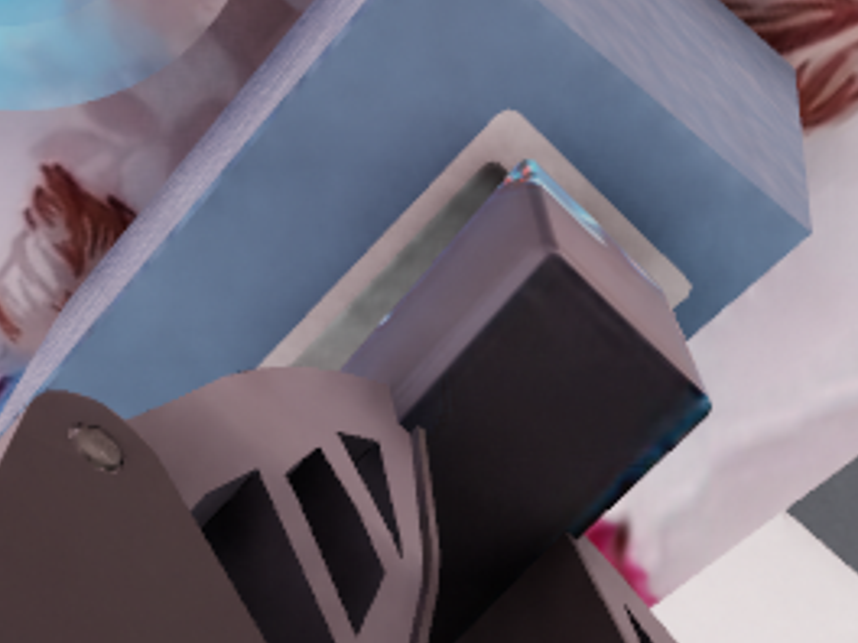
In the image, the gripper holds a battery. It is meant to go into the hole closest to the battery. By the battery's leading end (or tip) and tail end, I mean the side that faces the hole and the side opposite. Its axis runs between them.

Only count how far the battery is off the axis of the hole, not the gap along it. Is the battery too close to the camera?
Yes.
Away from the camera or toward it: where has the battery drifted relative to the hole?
Toward it
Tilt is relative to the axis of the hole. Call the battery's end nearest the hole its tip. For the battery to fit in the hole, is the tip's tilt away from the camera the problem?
Yes
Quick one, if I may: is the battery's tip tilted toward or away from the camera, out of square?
Away
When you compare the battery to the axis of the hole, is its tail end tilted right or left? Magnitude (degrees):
Right, 7 deg
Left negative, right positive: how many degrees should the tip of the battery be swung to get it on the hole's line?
7°
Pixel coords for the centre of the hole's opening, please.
[423, 373]
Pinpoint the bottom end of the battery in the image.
[448, 387]
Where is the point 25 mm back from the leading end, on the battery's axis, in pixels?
[460, 515]
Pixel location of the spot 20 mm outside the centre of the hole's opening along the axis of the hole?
[392, 496]
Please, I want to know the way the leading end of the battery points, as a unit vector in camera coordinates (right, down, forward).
[-0.02, -0.42, 0.91]
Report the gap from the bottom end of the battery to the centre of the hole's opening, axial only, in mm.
9.3 mm
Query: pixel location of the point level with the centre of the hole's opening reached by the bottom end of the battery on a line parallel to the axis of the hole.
[459, 334]
